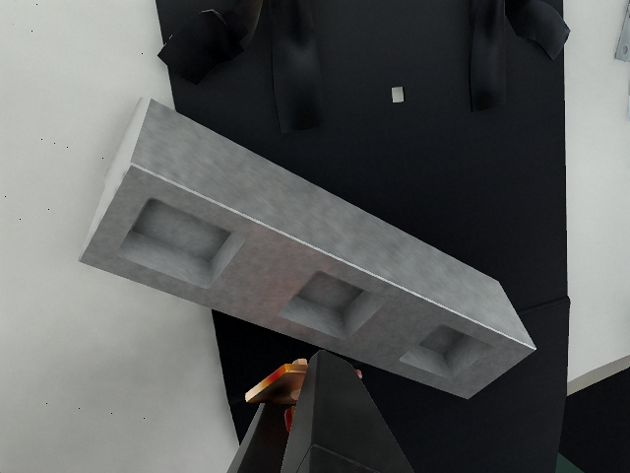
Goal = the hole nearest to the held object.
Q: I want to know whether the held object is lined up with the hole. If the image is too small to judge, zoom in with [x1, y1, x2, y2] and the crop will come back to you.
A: [100, 173, 400, 473]
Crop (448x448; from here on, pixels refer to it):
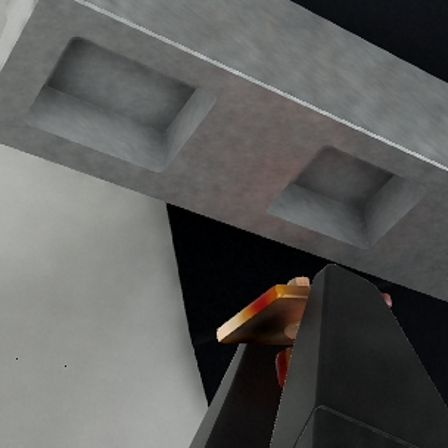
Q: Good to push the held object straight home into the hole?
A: No. Tilt the held object's back end 3.5° left and 14.9° toward the camera, pivoting on its leading end. Move the held object 11.5 mm right. Then slide it straight in.
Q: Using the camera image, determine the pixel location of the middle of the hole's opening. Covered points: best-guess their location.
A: [347, 200]
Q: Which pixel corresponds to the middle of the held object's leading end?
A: [298, 281]
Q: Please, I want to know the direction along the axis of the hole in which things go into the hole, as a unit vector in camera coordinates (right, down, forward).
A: [-0.11, -0.63, 0.77]
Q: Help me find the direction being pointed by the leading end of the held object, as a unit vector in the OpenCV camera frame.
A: [-0.20, -0.79, 0.57]
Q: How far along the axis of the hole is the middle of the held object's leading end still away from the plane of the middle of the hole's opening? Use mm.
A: 17.2 mm
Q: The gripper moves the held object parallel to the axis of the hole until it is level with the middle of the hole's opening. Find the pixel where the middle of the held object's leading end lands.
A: [290, 209]
